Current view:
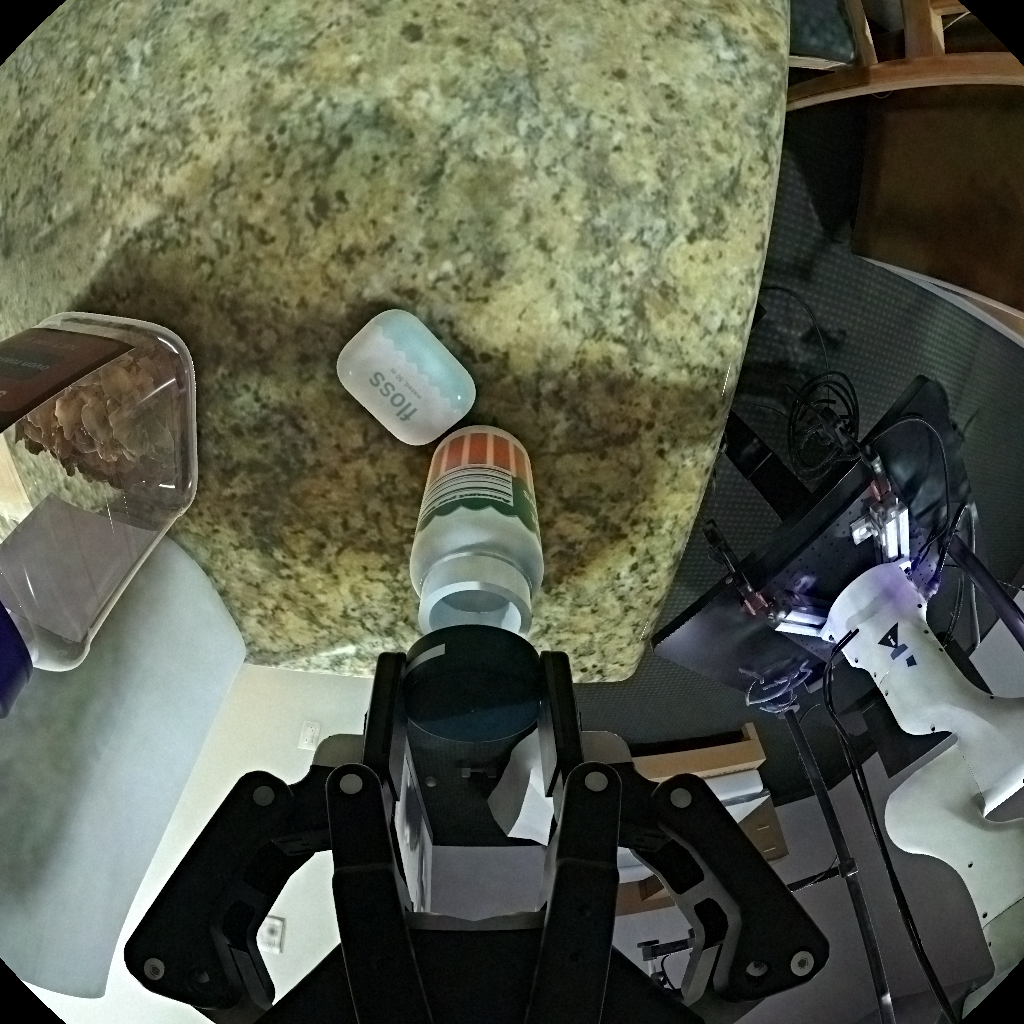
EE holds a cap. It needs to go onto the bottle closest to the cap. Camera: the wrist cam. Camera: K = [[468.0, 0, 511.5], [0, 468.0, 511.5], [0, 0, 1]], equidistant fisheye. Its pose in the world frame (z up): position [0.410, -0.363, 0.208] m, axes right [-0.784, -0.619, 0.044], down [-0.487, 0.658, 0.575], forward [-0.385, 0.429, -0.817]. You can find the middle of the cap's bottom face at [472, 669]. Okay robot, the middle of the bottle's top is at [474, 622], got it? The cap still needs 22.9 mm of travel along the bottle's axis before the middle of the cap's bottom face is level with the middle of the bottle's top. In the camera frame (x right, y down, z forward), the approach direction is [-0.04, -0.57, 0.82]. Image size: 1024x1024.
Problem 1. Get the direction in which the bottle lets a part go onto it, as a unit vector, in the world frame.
[0.00, 0.00, -1.00]
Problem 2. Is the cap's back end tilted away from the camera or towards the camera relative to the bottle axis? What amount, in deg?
Towards, 2°
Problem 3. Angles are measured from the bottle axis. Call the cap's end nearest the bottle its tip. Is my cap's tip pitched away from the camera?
Yes.
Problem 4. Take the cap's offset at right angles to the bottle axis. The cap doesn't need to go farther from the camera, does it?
Yes, it does.
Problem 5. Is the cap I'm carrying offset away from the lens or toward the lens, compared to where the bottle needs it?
It's offset toward the lens.
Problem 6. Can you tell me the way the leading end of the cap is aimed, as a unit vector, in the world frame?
[-0.01, 0.04, -1.00]
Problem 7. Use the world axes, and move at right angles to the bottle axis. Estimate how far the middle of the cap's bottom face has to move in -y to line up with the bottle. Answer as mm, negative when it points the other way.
-3.6
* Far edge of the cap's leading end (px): [472, 706]
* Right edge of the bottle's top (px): [532, 623]
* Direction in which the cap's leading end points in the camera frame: [-0.06, -0.54, 0.84]
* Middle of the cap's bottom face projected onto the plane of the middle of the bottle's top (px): [473, 613]
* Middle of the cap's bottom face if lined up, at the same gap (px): [474, 678]
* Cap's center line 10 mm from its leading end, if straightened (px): [472, 698]
